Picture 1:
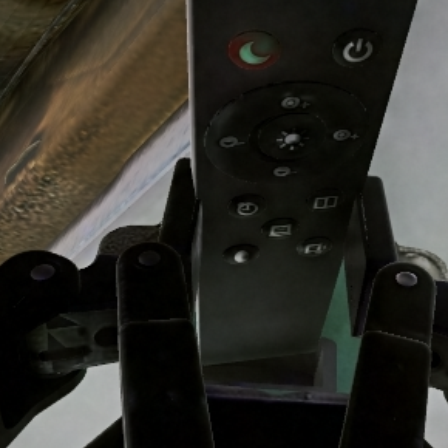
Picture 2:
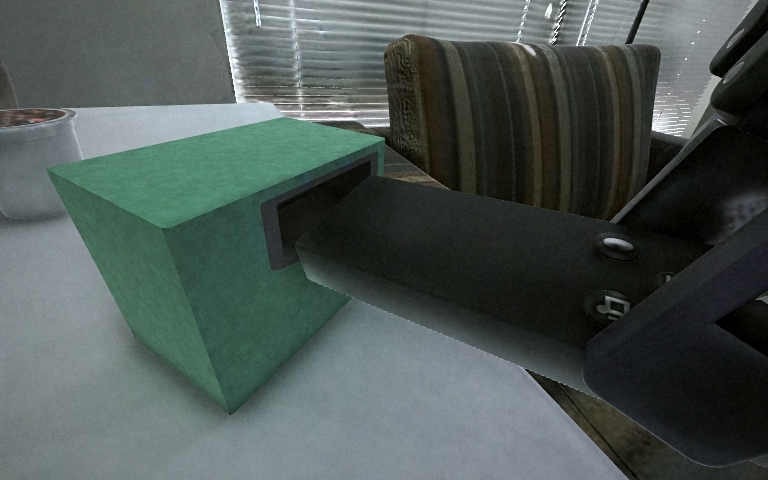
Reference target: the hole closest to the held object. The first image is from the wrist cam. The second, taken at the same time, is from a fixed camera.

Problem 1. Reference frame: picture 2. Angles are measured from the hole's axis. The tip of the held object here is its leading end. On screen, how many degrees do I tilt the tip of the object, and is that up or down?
3°, up

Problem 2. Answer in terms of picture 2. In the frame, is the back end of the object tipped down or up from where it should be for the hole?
up

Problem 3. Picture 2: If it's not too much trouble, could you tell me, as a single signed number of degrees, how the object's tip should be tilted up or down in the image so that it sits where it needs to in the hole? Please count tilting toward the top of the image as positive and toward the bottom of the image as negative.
+3°

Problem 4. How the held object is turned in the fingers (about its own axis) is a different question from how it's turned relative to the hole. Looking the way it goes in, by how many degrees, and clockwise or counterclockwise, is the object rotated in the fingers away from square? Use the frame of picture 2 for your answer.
It's rotated 12° counterclockwise away from square.

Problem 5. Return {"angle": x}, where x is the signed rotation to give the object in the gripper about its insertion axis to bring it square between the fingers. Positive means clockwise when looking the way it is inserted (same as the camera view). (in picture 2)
{"angle": 12}

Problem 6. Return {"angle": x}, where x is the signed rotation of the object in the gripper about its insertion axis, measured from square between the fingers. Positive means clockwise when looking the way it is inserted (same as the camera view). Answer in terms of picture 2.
{"angle": -12}

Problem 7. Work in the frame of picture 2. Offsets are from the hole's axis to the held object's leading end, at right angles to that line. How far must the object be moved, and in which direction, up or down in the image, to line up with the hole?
4 mm up

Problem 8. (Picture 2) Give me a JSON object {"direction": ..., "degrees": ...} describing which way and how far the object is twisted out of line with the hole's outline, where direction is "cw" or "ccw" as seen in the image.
{"direction": "ccw", "degrees": 11}

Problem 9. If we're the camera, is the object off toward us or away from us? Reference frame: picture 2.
away from us

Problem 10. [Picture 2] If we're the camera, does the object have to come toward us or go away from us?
toward us

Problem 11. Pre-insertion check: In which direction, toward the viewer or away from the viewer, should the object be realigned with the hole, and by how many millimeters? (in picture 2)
Toward the viewer, 6 mm
